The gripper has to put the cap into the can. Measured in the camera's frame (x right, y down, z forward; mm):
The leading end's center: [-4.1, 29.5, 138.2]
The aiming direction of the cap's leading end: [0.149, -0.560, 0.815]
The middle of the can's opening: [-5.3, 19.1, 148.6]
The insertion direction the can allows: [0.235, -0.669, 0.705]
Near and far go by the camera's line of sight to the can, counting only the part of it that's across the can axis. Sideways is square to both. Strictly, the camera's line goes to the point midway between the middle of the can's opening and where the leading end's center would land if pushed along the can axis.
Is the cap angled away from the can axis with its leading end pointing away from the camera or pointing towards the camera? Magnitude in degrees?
10° away
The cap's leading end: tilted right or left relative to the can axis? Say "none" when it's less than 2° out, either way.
left
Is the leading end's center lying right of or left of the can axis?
right
